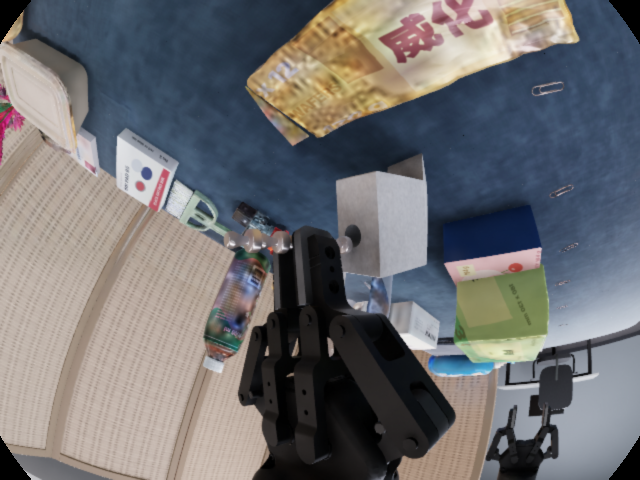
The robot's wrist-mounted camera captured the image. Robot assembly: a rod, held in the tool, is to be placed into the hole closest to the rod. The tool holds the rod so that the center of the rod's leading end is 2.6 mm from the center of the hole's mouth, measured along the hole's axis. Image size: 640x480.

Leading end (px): (346,245)
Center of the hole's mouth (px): (352,235)
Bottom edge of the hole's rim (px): (353,247)
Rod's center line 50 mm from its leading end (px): (279,242)
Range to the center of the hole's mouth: 16.0 cm
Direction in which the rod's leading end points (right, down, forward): [0.72, 0.04, 0.70]
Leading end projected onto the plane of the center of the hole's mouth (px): (349,244)
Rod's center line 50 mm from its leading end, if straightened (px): (274,253)

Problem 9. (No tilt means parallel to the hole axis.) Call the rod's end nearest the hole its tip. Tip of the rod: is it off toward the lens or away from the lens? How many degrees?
Away from the lens, 7°

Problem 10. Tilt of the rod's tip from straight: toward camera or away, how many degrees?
Away, 7°

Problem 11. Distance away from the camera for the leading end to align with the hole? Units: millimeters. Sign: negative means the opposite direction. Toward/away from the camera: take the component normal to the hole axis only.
-3.8

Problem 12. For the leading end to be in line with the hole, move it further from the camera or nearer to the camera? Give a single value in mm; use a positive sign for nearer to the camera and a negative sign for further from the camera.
3.8

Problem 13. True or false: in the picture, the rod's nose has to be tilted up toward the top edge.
True

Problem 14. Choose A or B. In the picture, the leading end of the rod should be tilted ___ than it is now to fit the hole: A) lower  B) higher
B

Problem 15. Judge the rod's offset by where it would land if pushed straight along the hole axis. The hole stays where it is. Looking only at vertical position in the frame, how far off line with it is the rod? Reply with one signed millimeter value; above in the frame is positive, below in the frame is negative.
-5.3 mm

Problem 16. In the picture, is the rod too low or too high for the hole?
It's too low in the picture.
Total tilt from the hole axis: 9 degrees
